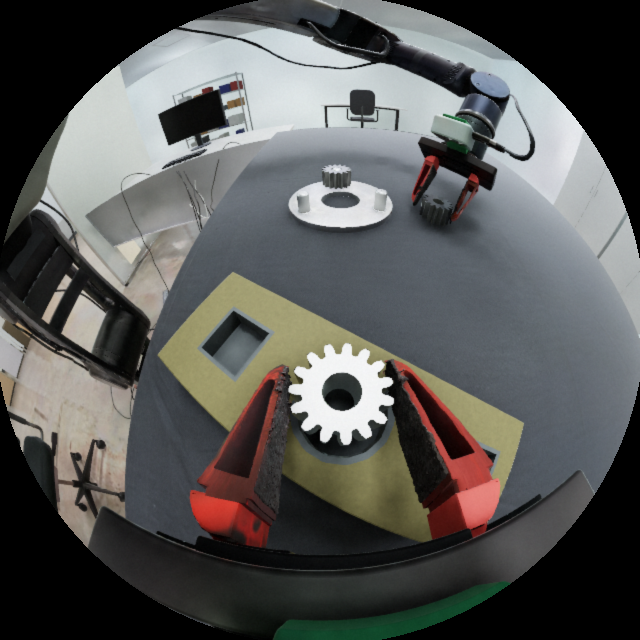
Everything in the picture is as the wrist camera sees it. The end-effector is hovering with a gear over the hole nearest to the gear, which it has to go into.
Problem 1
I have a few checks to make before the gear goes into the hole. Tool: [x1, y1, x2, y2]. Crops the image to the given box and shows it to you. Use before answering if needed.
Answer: [290, 310, 460, 480]
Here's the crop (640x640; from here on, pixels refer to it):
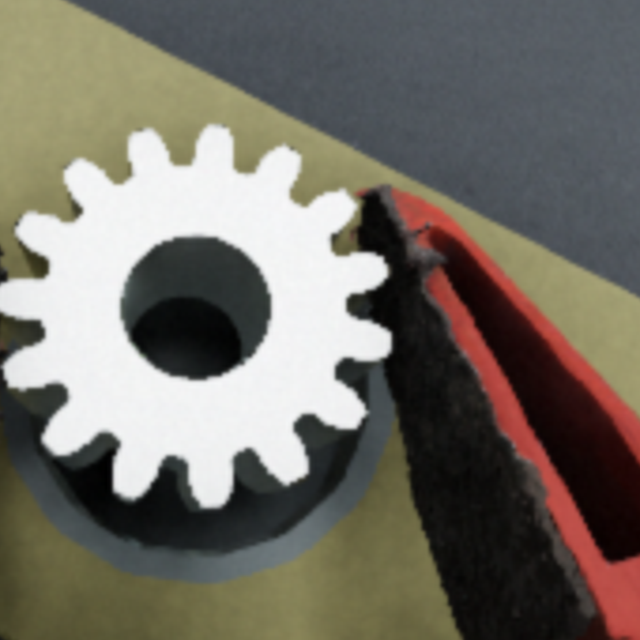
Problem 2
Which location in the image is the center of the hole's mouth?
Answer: [199, 386]
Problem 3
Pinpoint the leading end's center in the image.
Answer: [184, 351]
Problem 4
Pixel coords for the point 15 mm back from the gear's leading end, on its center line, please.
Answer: [190, 327]
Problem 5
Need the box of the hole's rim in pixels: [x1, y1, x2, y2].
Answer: [28, 225, 368, 554]
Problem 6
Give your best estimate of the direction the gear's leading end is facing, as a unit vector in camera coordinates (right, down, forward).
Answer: [0.03, 0.53, 0.85]
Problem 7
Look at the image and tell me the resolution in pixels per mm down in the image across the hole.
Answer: 7.5
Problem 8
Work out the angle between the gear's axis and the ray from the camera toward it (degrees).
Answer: 11
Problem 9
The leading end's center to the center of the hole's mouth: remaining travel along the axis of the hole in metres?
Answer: Can't tell exactly when looking along the axis: probably 0.0000 to 0.0030 m. A look from the side would settle it.
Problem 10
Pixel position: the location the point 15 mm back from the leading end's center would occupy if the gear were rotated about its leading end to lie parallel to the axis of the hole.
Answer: [187, 327]
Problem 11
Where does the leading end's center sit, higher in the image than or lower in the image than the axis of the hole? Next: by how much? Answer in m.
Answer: 0.0046 m higher
